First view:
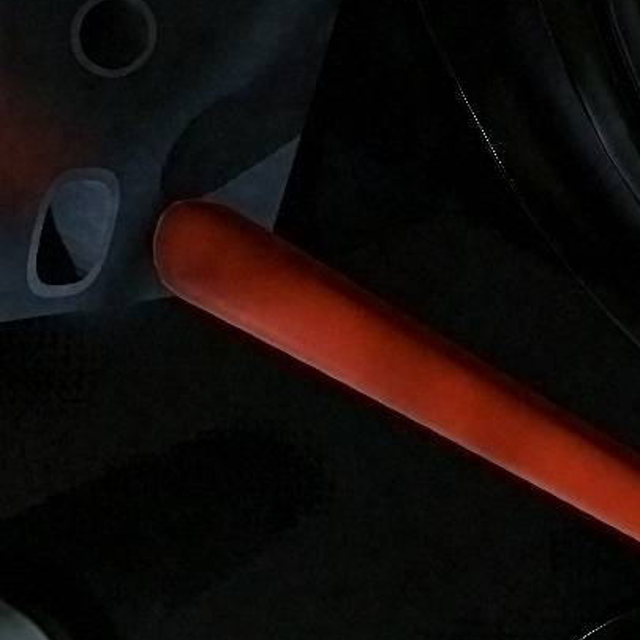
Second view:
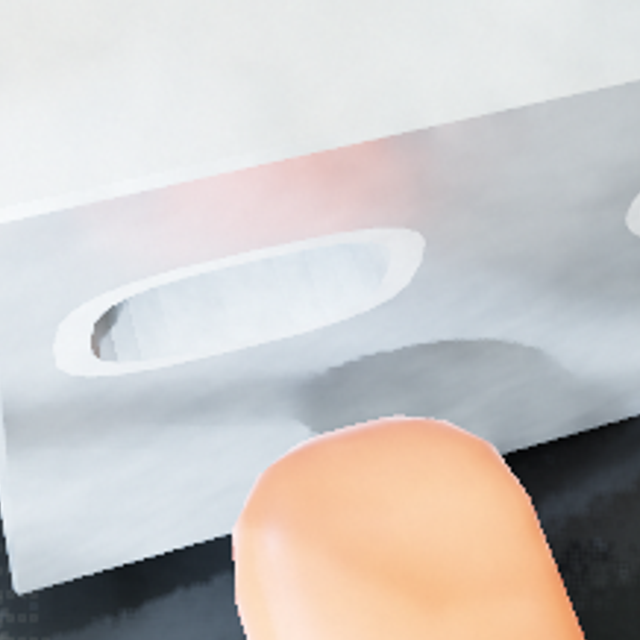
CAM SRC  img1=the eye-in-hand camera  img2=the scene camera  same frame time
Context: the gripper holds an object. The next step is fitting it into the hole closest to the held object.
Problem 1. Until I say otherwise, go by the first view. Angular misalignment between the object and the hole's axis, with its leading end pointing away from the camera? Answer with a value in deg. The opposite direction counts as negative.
1
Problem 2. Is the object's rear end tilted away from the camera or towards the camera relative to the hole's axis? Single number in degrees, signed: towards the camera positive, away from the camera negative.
1
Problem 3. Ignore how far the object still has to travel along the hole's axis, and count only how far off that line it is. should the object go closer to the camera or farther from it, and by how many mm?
closer to the camera, 2.9 mm
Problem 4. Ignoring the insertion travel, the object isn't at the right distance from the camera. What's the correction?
Bring it closer to the camera.
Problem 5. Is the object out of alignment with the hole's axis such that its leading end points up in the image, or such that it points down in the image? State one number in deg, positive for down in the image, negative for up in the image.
-1
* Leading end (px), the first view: (167, 230)
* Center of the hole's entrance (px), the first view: (74, 233)
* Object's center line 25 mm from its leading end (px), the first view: (333, 324)
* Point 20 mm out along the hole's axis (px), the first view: (221, 312)
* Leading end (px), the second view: (347, 440)
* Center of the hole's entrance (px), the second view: (243, 303)
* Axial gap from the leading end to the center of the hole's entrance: 6.7 mm
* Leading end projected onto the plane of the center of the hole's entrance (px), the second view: (310, 330)
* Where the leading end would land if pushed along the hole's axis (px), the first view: (119, 204)
